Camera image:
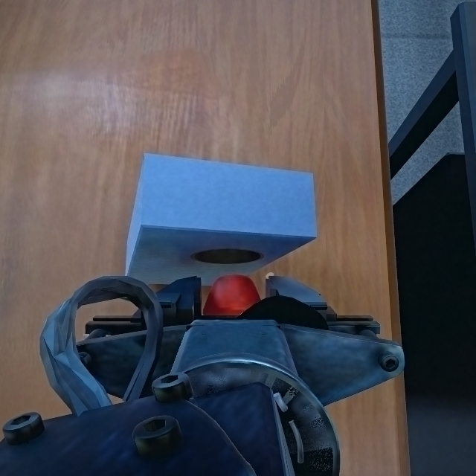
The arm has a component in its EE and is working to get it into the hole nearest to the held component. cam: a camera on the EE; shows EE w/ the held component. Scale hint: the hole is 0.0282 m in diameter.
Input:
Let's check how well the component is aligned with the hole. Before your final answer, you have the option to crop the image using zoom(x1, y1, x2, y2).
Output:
zoom(160, 210, 320, 370)
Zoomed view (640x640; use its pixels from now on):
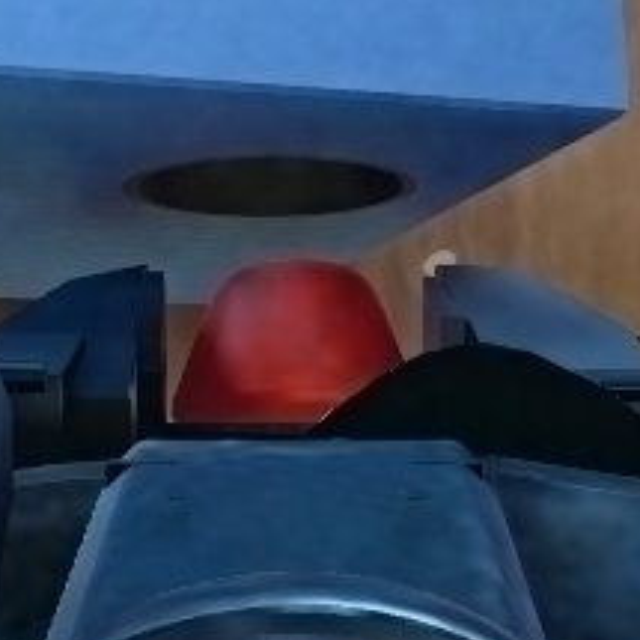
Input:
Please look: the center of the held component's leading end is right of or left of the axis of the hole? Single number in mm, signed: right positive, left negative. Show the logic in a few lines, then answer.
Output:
Leading end at (294, 267), hole at (269, 189)
Gap along the axis ≈ 6.9 mm
Pushed straight in, it lands at (294, 204)
Its miss has a component of 24.5 px right
Scale that way ≈ 9.37 px/mm
Offset = 24.5 / 9.37 = 2.6 mm
Final answer: 2.6
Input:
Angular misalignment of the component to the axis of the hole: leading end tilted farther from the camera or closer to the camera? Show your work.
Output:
If it were straight, the component would be seen about 80° from end-on
It's seen about 75° from end-on
Its tail end leans 80 - 75 = 5° closer to the camera, so its leading end points farther from the camera
Final answer: farther
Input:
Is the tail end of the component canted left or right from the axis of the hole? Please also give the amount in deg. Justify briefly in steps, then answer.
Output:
Leading end at (294, 267)
10 mm back along its center line: (295, 359)
If it were straight, that would be at (295, 360)
The difference has a component of 0.6 px left
At about 9.42 px/mm, that's 0.6 / 9.42 = 0.1 mm
Its tail end leans asin(0.1 / 10) = 1° that way, so its leading end points right
Final answer: left, 1°
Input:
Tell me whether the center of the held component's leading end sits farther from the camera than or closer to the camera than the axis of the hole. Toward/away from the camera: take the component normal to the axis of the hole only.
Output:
farther
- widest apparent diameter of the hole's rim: 270 px
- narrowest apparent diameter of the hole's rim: 58 px
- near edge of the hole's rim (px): (268, 158)
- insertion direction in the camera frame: [-0.01, -0.97, 0.26]
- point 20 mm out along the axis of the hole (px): (270, 382)
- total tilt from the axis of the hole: 5°
